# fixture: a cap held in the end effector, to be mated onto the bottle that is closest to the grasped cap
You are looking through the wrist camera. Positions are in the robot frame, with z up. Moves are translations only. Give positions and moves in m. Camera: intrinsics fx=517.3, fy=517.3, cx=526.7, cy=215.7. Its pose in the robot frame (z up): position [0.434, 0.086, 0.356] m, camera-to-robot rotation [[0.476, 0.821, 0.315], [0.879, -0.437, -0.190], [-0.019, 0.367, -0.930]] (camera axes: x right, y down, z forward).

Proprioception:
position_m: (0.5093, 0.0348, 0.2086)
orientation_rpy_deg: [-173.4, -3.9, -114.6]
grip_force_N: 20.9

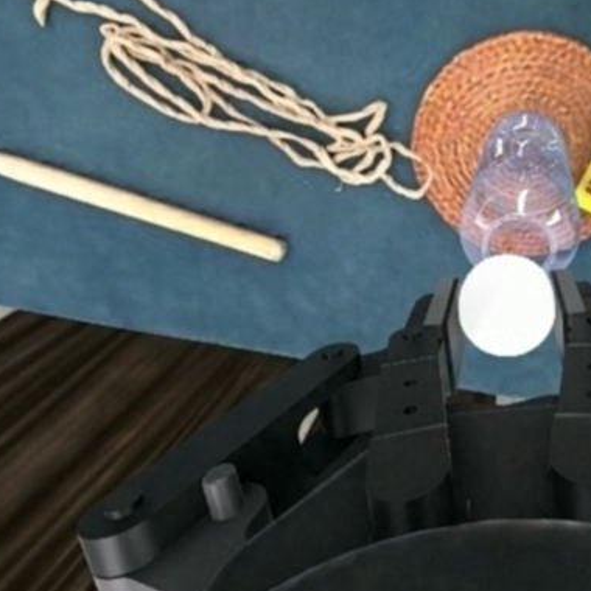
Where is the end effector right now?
(0.5093, 0.0348, 0.2086)
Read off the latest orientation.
[-173.4, -3.9, -114.6]
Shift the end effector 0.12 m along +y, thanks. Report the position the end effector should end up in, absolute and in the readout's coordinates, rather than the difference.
(0.5093, 0.1548, 0.2086)
